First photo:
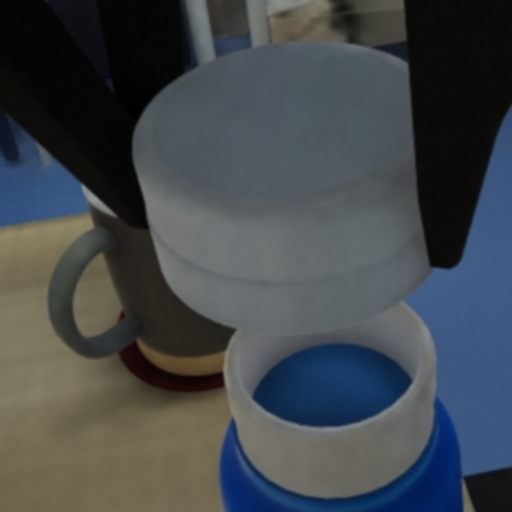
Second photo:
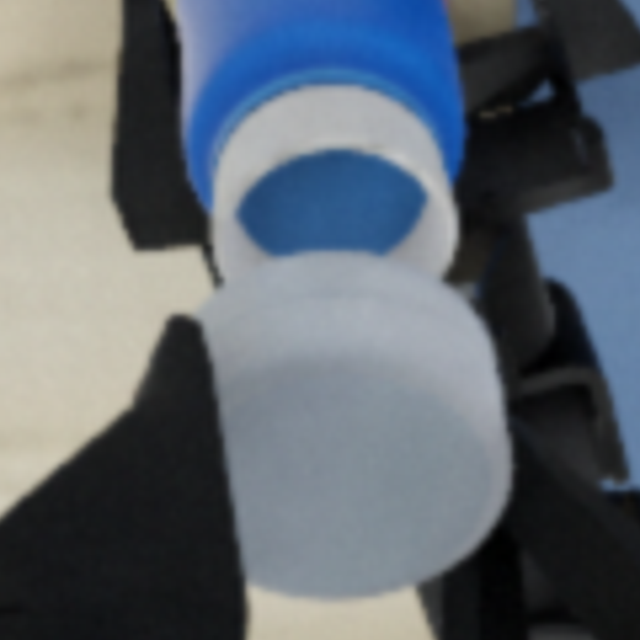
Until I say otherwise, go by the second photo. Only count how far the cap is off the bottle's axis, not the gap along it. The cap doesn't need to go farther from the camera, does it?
No, it doesn't.

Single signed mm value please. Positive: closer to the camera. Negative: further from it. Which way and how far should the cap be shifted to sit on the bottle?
2.2

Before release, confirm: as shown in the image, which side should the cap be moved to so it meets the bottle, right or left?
Right

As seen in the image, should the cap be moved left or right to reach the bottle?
Right
